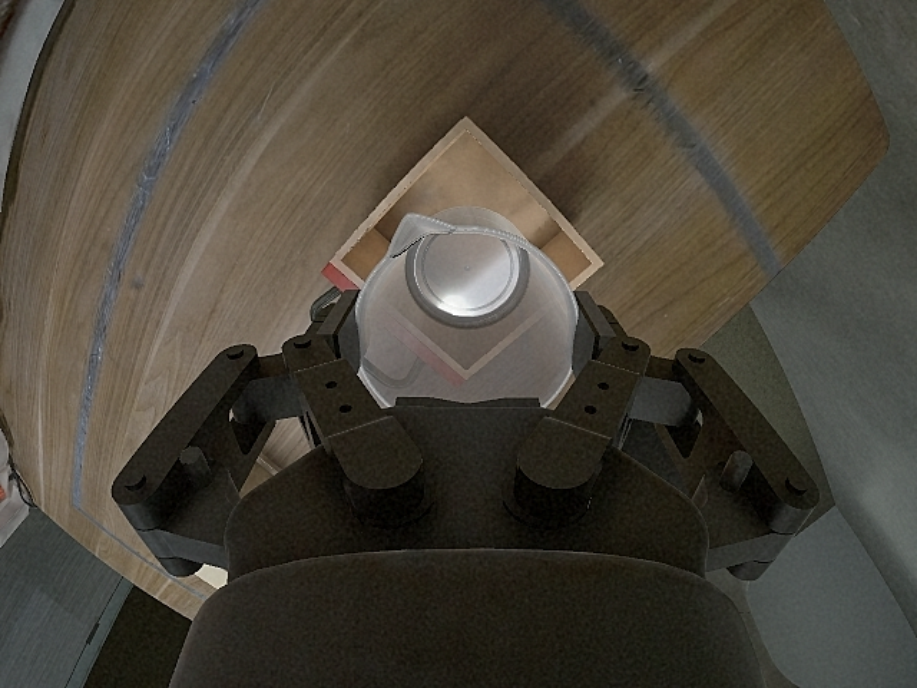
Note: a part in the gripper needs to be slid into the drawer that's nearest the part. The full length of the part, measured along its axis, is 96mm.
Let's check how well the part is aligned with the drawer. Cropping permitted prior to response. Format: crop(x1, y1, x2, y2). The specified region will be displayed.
crop(250, 40, 680, 470)
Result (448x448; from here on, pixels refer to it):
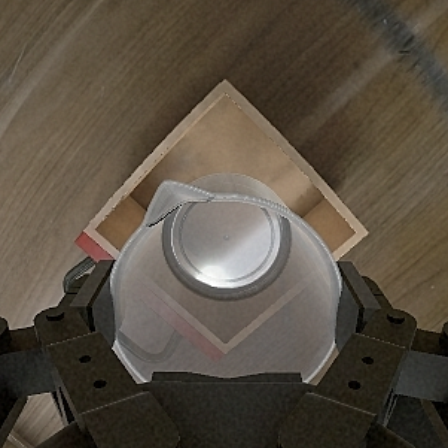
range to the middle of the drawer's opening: 23.9 cm
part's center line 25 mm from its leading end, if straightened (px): (225, 253)
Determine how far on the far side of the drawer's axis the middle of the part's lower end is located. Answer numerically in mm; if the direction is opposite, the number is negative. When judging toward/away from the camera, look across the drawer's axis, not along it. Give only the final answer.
1
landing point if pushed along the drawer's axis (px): (226, 230)
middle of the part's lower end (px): (226, 236)
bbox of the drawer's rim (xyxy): [93, 91, 357, 344]
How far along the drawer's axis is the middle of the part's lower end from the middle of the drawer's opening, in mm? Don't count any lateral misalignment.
Can't tell exactly from this far: about 7 to 32 mm. A closer look would settle it.
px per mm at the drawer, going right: 1.9
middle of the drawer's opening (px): (224, 228)
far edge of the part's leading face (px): (223, 291)
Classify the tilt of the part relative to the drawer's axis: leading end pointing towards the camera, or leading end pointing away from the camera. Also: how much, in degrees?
3° away
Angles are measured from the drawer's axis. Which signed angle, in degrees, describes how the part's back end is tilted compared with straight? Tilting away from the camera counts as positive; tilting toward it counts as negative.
-3°
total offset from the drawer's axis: 2 mm
